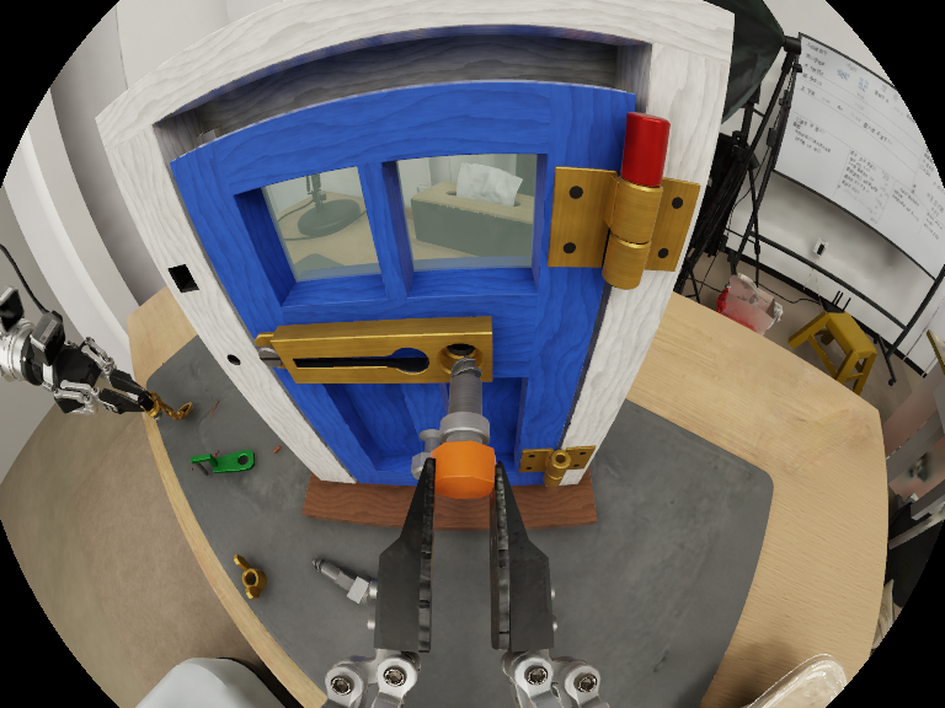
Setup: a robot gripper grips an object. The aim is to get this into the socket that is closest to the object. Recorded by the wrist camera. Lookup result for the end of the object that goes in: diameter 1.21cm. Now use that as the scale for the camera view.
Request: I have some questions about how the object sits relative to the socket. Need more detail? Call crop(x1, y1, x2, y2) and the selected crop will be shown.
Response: crop(360, 300, 530, 470)
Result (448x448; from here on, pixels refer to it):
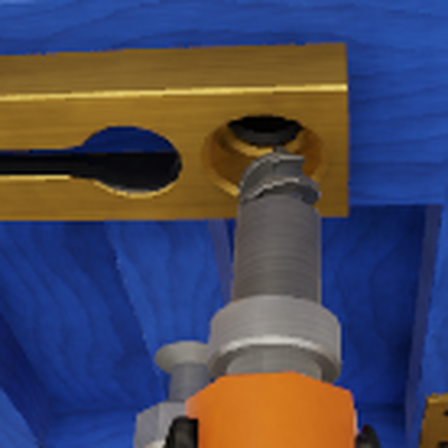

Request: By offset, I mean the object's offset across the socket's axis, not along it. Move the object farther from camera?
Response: Yes

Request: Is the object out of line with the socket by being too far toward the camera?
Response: Yes

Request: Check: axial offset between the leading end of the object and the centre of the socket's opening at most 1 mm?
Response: yes
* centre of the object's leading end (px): [280, 149]
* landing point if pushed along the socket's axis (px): [280, 147]

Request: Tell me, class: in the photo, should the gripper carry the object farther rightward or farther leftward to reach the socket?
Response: It should carry it farther leftward.
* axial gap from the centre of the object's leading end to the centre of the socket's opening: 0 mm
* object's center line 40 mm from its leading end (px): [273, 386]
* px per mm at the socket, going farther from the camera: 4.3
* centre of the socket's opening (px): [264, 157]
